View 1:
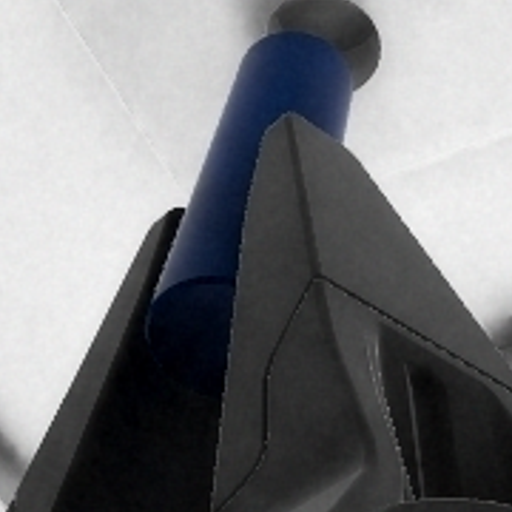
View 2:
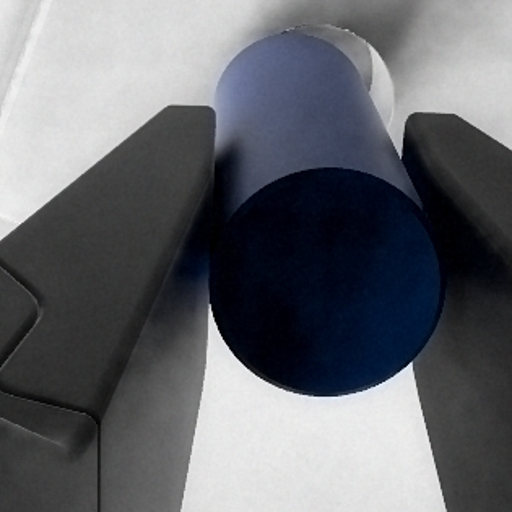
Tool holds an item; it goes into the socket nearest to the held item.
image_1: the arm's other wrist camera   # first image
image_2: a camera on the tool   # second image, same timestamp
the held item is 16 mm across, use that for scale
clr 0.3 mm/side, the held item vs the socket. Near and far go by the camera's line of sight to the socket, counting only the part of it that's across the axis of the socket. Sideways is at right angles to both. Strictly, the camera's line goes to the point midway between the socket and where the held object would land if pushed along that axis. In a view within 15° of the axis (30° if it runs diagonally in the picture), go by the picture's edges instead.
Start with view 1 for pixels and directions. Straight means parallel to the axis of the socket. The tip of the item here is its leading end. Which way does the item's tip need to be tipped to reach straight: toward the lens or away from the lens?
Away from the lens, by 2°.

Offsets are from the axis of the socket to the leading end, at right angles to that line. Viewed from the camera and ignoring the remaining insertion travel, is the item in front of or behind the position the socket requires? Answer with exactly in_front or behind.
behind

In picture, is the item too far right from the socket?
No

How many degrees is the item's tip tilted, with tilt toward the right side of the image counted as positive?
2°

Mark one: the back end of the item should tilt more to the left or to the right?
right
